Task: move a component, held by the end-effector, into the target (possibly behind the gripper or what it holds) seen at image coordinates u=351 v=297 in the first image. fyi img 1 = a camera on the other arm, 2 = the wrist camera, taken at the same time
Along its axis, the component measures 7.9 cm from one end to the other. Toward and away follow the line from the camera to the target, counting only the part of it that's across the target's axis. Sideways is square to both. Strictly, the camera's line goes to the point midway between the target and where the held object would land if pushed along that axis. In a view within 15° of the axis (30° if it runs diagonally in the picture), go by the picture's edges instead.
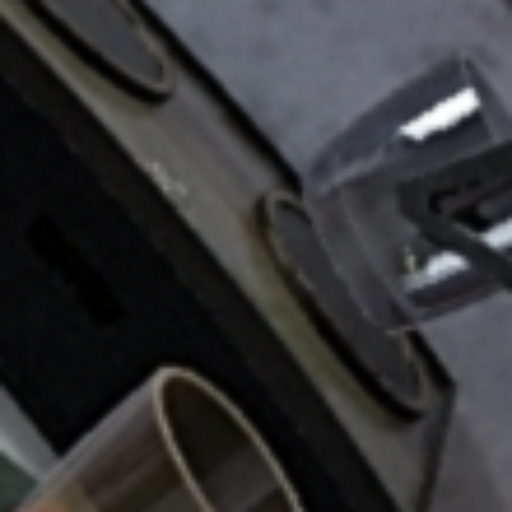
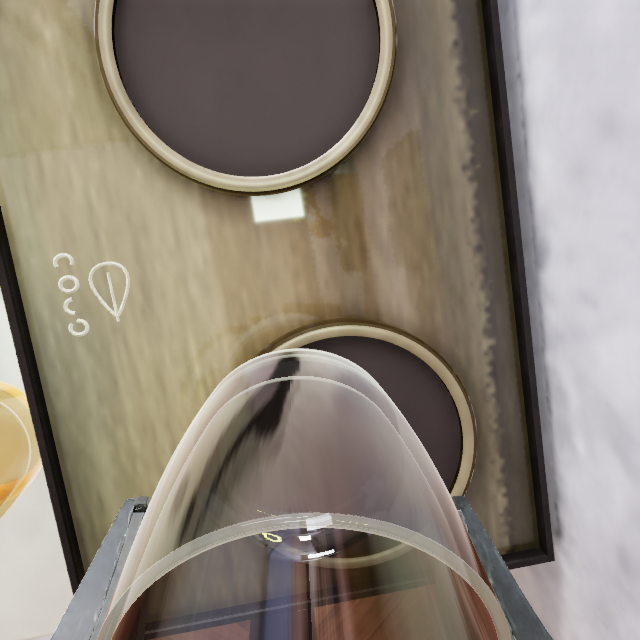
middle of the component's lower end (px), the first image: [347, 250]
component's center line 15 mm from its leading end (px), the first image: [379, 231]
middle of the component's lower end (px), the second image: [298, 437]
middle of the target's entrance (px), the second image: [348, 451]
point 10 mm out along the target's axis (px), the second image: [352, 464]
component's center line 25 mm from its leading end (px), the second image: [300, 487]
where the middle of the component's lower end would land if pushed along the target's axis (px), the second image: [297, 421]
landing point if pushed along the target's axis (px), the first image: [321, 274]
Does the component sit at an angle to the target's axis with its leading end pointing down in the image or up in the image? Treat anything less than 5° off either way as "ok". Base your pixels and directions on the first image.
up
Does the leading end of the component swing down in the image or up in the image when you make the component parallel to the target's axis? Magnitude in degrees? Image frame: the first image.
10° down
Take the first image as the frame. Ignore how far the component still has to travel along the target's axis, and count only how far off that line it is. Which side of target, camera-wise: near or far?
Near.
